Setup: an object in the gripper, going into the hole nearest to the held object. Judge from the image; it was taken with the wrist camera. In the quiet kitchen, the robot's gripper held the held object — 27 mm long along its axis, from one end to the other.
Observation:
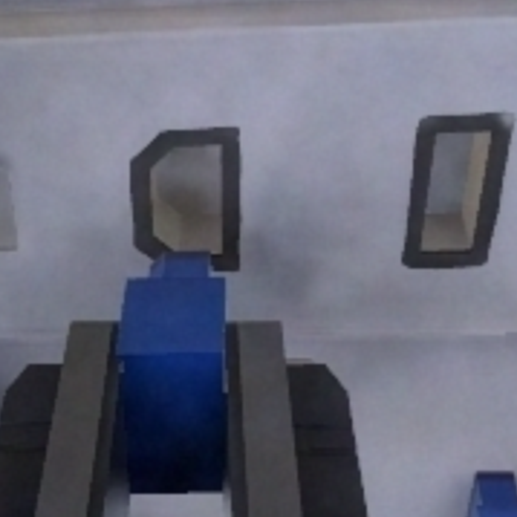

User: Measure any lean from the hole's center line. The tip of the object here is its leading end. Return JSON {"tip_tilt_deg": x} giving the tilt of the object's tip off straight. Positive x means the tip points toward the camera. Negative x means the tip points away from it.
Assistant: {"tip_tilt_deg": -5}
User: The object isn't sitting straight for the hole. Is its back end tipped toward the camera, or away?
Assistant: Toward
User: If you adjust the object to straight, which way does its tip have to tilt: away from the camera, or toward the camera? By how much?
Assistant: Toward the camera, 5 degrees
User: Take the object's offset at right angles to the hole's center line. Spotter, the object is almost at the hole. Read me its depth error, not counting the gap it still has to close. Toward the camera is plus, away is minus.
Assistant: -6 mm
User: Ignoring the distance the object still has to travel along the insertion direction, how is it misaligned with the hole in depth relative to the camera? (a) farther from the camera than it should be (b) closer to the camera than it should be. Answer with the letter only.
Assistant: a
